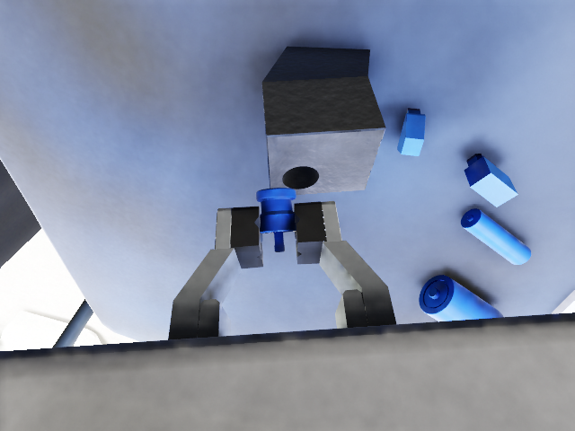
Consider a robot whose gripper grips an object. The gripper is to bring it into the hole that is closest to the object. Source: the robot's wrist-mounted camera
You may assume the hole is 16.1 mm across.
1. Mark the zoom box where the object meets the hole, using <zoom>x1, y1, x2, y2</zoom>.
<zoom>100, 20, 360, 280</zoom>
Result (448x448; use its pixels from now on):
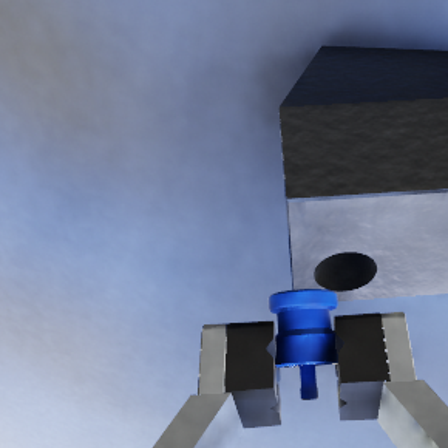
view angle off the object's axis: 81.0 degrees
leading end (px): [302, 294]
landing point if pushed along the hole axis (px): [296, 234]
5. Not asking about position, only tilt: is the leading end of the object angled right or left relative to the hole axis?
right
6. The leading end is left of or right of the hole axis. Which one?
left
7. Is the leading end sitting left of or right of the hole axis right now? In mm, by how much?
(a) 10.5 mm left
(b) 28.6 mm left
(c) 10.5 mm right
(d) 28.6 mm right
a
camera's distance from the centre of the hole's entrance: 14.6 cm
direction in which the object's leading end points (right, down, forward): [-0.07, -0.99, 0.08]
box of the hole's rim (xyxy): [313, 252, 377, 291]
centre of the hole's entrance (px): [345, 272]
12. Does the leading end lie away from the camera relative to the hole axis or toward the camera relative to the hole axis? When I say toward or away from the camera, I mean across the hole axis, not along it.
toward
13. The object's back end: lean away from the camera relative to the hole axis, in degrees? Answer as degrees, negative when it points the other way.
+26.7
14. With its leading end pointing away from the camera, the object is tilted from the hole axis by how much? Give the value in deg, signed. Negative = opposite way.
-26.7
